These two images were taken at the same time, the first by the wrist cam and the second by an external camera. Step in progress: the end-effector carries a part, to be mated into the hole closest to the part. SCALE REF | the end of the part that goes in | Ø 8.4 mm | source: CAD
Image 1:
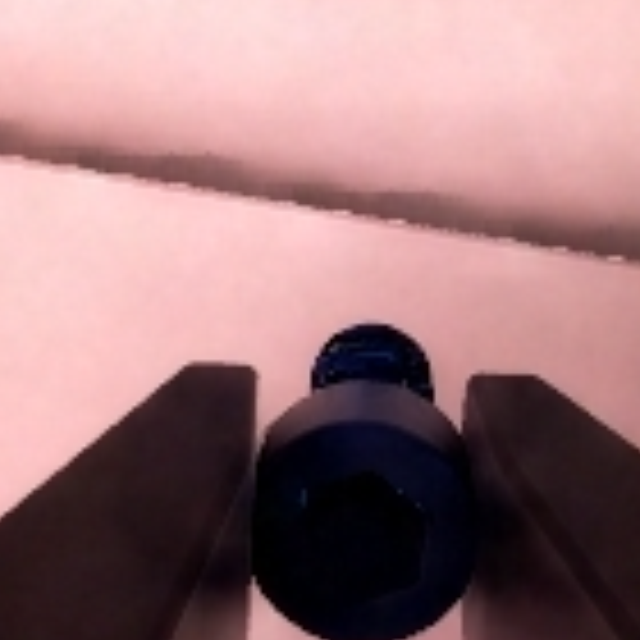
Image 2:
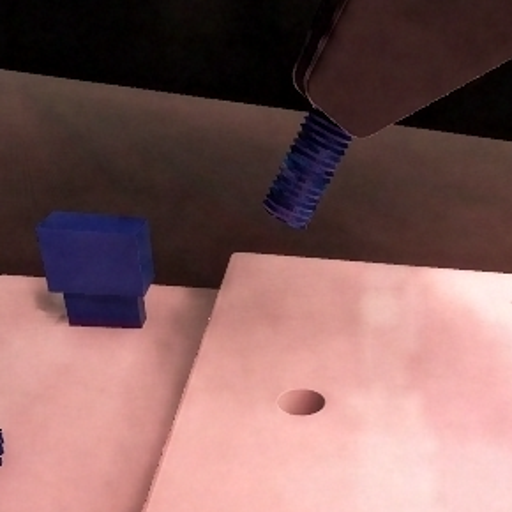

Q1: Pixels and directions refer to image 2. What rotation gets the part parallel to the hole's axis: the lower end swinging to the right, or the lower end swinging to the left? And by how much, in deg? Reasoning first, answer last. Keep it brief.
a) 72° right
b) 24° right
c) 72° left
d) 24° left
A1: Lower end at [284, 216]
10 mm back along its center line: [309, 163]
If it were straight, that would be at [284, 156]
The difference has a component of 25.0 px to the right
At about 6.3 px/mm, that's 25.0 / 6.3 = 4.0 mm
Its top leans asin(4.0 / 10) = 24° that way, so its lower end points to the left
So: b

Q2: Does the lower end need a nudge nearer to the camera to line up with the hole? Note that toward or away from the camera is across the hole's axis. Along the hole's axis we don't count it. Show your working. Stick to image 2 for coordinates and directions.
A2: Lower end at [284, 216], hole at [301, 401]
Gap along the axis ≈ 35.1 mm
Pushed straight in, it lands at [283, 385]
Its miss has a component of 15.4 px further from the camera
Scale that way ≈ 2.83 px/mm
Offset = 15.4 / 2.83 = 5.4 mm
So: yes

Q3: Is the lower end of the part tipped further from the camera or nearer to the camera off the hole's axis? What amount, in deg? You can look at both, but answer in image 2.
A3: nearer, 3°

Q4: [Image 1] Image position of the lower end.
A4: [372, 378]

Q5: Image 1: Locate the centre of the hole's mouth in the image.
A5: [307, 460]

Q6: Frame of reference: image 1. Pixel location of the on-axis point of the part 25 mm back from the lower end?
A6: [364, 509]

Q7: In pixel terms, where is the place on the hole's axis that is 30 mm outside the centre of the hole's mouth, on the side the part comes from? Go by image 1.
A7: [289, 426]

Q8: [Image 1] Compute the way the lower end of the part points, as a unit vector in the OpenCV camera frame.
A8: [0.08, -0.14, 0.99]

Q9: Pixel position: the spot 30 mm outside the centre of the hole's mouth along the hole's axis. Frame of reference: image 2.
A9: [305, 257]

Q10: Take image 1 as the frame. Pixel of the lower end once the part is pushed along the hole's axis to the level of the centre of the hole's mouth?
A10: [375, 428]

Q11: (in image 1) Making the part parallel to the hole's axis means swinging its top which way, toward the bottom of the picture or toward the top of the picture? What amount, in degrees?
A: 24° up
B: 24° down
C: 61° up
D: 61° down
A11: A

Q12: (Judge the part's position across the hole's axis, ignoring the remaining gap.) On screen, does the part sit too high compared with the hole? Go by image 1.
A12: Yes

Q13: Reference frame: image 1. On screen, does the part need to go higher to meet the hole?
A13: No

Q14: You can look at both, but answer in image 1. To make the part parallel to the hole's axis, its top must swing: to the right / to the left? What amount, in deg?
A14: right, 1°
